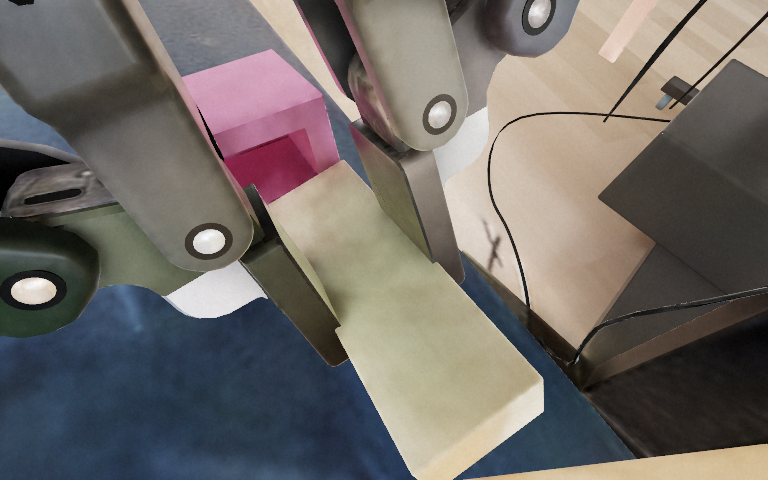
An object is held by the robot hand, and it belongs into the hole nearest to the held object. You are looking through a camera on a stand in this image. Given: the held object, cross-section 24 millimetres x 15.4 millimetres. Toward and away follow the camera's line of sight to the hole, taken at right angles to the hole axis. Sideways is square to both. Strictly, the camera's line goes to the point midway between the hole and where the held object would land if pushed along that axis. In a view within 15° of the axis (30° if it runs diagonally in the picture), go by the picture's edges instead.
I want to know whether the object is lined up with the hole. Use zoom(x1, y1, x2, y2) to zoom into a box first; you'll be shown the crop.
zoom(90, 60, 500, 470)
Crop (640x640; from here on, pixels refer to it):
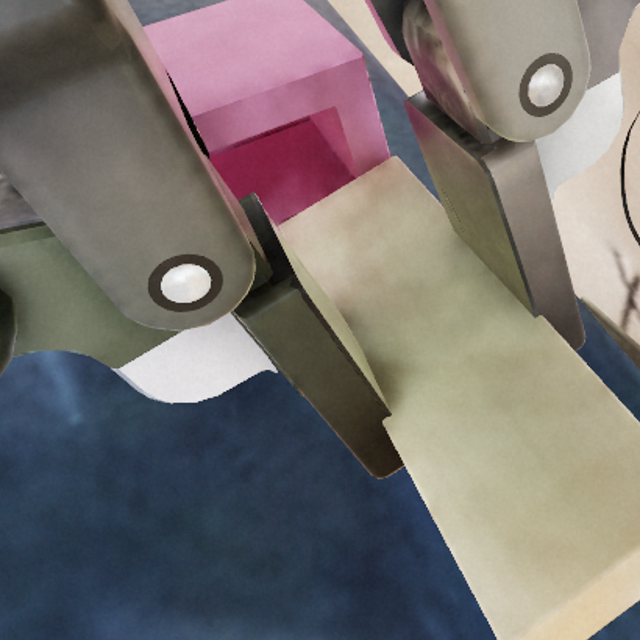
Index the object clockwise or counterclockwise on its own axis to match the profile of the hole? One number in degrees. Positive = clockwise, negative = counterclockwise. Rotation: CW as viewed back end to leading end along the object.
+10
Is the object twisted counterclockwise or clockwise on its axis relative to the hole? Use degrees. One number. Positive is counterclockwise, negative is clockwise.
+10
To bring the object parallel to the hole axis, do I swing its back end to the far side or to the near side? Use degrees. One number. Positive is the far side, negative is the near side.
-3
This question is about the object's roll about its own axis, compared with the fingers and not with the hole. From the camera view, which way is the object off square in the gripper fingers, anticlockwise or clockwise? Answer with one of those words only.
anticlockwise
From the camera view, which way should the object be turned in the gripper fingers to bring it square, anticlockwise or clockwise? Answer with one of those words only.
clockwise
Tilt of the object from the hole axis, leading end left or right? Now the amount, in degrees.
1 deg left
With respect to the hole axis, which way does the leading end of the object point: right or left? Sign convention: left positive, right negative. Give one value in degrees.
+1
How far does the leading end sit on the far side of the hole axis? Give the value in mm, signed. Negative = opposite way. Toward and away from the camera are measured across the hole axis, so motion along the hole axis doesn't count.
+15
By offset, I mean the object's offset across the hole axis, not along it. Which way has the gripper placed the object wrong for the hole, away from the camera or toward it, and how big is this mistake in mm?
Away from the camera, 15 mm.
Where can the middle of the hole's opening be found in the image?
(280, 175)
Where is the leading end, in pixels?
(355, 219)
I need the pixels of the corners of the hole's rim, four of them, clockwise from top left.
(185, 160), (335, 105), (361, 187), (228, 241)
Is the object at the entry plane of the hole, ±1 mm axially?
yes
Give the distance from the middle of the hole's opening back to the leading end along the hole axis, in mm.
1
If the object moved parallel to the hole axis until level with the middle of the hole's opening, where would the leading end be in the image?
(353, 217)
